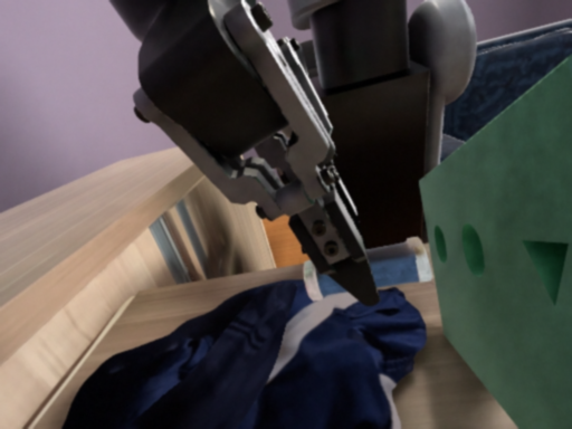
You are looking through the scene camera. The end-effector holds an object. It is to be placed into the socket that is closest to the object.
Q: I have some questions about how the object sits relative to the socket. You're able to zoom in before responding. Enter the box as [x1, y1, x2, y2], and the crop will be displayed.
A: [260, 100, 540, 380]
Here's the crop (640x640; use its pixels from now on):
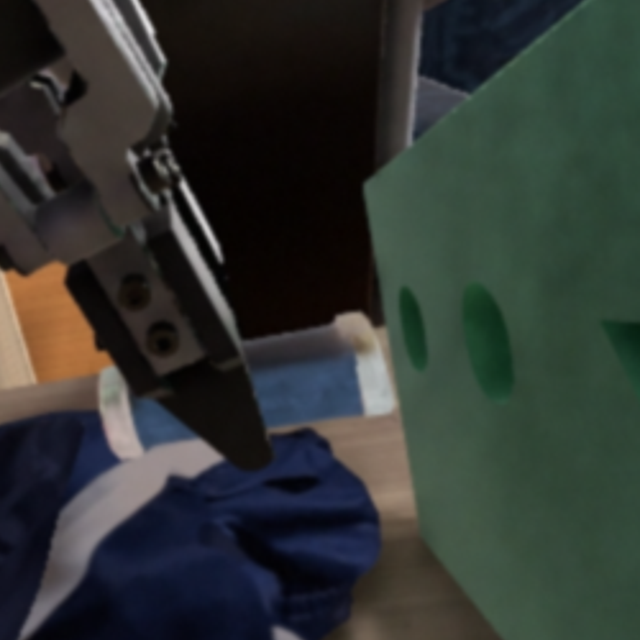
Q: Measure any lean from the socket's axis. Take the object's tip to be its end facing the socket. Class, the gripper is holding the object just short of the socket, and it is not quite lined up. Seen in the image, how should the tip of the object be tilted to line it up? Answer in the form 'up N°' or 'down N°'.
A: down 6°
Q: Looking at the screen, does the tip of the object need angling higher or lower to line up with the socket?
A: Lower
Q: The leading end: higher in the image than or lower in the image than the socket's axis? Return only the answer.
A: lower
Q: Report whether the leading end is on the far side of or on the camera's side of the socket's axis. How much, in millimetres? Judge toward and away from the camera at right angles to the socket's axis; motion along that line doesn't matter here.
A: 1.9 mm to the far side
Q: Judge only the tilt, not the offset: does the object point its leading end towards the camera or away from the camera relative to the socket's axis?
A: towards
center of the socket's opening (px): [485, 341]
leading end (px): [378, 360]
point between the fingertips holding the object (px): [259, 429]
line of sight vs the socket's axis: 72°
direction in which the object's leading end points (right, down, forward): [0.93, -0.25, -0.29]
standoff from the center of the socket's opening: 19.2 mm
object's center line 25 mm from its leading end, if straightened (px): [250, 372]
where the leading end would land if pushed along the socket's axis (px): [483, 350]
